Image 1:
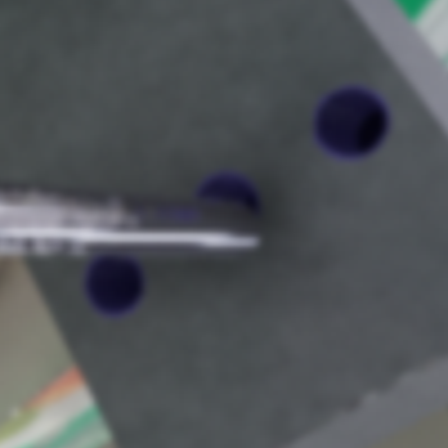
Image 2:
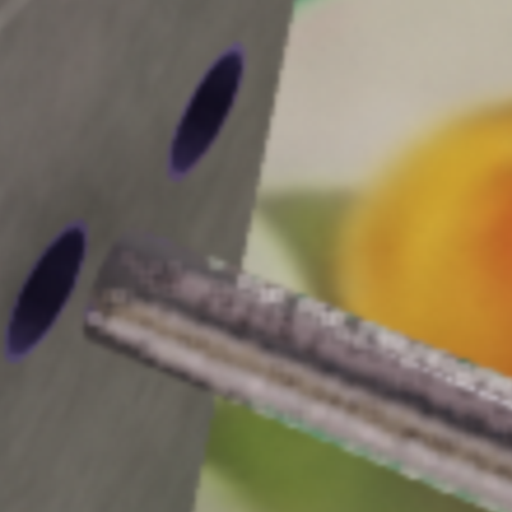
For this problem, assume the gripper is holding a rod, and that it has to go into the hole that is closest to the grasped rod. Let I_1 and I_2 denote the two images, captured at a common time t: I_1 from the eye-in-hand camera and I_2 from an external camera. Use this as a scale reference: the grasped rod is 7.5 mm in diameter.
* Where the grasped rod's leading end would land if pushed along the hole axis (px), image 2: x=45, y=250

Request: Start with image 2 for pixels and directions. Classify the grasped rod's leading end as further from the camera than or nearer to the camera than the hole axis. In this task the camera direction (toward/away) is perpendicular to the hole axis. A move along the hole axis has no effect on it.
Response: Nearer

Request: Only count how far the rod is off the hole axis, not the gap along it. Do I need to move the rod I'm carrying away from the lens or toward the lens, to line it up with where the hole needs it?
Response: I need to move it away from the lens.

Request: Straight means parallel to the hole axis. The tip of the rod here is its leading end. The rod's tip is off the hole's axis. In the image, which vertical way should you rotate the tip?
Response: Up

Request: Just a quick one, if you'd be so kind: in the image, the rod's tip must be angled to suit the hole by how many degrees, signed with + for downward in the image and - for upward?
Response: -5°
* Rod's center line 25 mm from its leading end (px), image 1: x=135, y=224
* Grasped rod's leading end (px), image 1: x=232, y=228
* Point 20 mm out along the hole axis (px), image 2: x=328, y=438
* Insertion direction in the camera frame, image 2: [-0.79, -0.44, 0.43]
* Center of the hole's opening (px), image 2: x=46, y=292
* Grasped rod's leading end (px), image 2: x=112, y=284
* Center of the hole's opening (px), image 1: x=225, y=207
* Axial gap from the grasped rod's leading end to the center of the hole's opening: 5 mm
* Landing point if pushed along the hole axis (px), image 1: x=248, y=232
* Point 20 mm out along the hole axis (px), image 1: x=154, y=189

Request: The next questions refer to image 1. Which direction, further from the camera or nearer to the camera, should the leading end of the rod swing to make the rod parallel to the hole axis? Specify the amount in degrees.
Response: 0°

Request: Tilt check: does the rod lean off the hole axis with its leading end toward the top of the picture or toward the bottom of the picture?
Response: Up

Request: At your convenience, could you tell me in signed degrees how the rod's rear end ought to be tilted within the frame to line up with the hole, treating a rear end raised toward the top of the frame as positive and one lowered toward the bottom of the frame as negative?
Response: +5°
